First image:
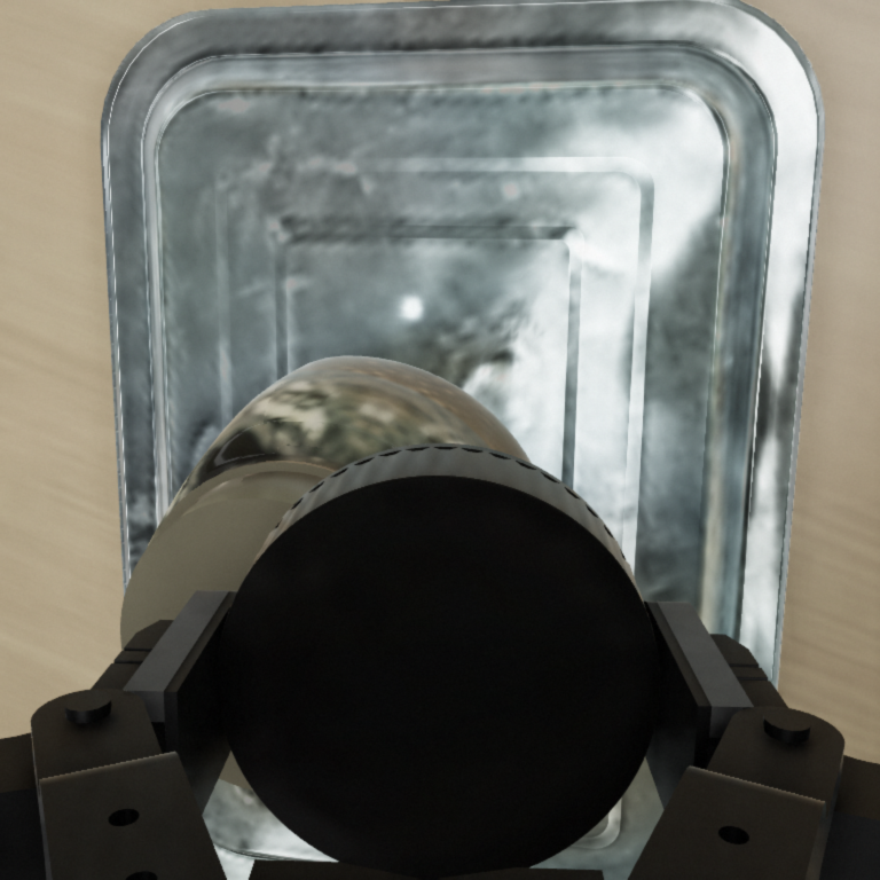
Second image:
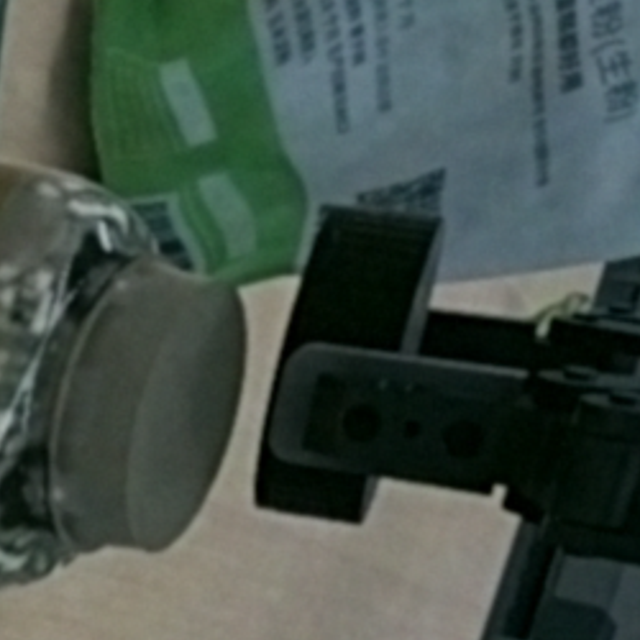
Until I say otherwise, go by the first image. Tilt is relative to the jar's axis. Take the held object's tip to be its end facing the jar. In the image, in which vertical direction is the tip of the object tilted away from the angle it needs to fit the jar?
Up
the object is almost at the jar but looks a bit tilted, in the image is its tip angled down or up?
its tip is angled up.
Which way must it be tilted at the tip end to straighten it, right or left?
right
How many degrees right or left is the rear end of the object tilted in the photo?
10° right.
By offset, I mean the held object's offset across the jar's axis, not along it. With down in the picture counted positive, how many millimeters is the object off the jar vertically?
-9 mm
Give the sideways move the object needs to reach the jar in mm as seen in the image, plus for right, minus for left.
-33 mm
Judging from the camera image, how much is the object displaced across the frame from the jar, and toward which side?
33 mm toward the right
